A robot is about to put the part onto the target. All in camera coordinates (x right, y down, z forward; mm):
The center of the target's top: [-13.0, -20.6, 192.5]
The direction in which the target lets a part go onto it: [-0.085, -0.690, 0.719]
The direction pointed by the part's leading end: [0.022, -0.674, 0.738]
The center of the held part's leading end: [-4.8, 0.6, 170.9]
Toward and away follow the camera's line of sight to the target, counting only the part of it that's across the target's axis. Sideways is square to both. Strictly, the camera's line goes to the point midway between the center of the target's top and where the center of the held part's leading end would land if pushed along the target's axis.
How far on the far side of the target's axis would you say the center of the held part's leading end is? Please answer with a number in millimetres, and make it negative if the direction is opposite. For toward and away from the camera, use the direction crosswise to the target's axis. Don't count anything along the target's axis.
0.5
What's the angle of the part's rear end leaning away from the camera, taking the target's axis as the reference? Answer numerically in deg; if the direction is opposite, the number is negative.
-2
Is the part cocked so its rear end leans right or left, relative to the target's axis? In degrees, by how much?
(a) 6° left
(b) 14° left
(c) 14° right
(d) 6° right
a
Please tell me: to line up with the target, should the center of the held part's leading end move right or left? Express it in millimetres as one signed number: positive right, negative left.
-5.5
